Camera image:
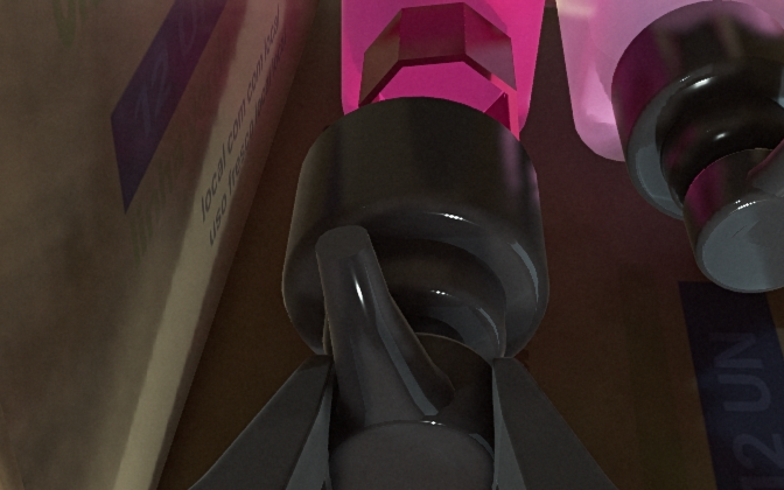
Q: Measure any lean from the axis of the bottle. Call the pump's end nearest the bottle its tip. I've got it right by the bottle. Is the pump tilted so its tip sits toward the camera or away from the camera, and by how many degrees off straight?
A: Tip toward the camera, 1.6°

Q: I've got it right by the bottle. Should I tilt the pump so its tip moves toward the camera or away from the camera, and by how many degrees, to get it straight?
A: Tip away from the camera, 1.6°

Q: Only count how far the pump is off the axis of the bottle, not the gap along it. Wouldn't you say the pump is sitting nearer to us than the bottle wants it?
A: Yes

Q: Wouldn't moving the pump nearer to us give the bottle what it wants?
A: No

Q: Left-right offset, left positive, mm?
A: 3.2 mm

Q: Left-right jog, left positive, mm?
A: -3.2 mm

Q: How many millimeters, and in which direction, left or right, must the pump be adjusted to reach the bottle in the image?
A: 3.2 mm, right
